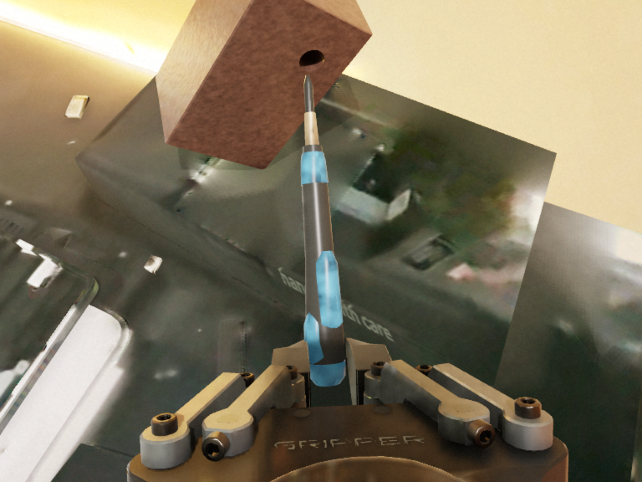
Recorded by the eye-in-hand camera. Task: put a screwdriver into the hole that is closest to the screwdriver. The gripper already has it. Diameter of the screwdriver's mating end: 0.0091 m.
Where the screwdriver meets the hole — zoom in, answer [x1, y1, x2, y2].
[230, 10, 390, 170]
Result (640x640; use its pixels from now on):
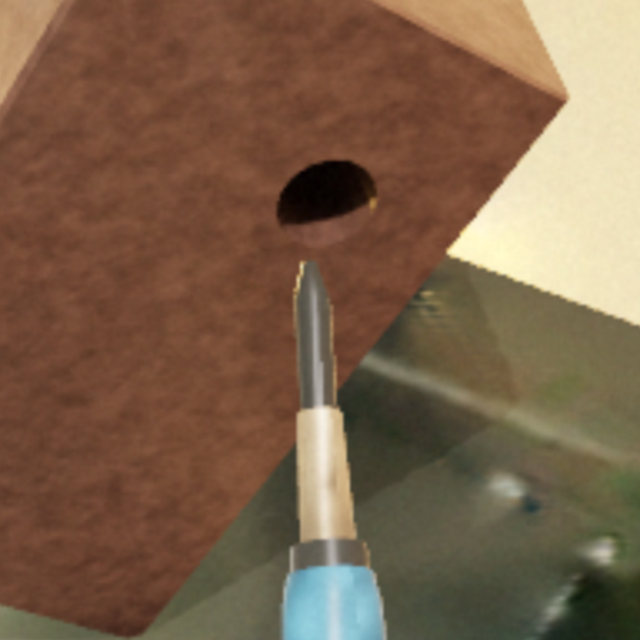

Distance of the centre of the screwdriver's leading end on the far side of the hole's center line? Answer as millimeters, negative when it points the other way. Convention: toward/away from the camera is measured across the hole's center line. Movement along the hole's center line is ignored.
-8

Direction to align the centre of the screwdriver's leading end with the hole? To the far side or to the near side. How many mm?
8 mm to the far side

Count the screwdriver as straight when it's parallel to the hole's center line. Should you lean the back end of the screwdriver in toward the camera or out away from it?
toward

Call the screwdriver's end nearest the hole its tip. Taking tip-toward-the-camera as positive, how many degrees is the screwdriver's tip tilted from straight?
27 degrees

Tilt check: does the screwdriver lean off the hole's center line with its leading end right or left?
right

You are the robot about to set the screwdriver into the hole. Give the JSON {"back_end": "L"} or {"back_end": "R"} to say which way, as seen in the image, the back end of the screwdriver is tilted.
{"back_end": "L"}

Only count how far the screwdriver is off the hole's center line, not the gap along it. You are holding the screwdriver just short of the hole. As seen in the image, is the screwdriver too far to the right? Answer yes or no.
No

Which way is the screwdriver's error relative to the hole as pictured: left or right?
Left
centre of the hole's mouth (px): (327, 203)
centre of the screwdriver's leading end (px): (309, 263)
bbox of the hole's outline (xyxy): [277, 159, 376, 246]
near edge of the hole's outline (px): (312, 163)
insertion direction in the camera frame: [-0.25, -0.82, 0.52]
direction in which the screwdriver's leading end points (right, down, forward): [-0.07, -1.00, 0.05]
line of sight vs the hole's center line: 41 degrees
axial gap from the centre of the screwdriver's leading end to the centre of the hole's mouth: 16 mm
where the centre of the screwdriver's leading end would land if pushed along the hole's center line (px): (273, 165)
